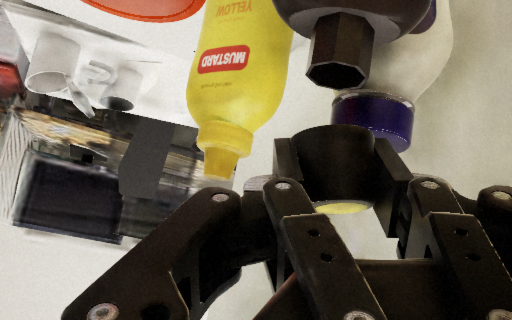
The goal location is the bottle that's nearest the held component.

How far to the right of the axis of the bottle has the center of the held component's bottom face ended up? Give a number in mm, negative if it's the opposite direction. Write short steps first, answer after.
Leading end at (330, 140), bottle at (336, 76)
Gap along the axis ≈ 30.9 mm
Pushed straight on, it lands at (341, 67)
Its miss has a component of 3.6 px right
Scale that way ≈ 2.48 px/mm
Offset = 3.6 / 2.48 = 1.5 mm
Answer: 1.5
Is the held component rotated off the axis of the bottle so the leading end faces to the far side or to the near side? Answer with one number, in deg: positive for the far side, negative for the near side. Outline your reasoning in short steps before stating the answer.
If it were straight, the held component would be seen about 71° from end-on
It's seen about 70° from end-on
Its rear end leans 71 - 70 = 1° to the near side, so its leading end points to the far side
Answer: 1
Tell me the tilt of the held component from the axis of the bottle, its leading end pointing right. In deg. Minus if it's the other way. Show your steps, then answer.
Leading end at (330, 140)
20 mm back along its center line: (334, 191)
If it were straight, that would be at (323, 190)
The difference has a component of 10.8 px right
At about 2.76 px/mm, that's 10.8 / 2.76 = 3.9 mm
Its rear end leans asin(3.9 / 20) = 11° that way, so its leading end points left
Answer: -11
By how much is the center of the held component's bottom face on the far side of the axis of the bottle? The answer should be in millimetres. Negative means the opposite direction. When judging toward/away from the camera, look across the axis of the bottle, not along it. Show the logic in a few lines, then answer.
Leading end at (330, 140), bottle at (336, 76)
Gap along the axis ≈ 30.9 mm
Pushed straight on, it lands at (341, 67)
Its miss has a component of 9.6 px to the near side
Scale that way ≈ 1.17 px/mm
Offset = 9.6 / 1.17 = 8.2 mm
Answer: -8.2
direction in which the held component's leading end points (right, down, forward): [-0.01, -0.95, 0.31]
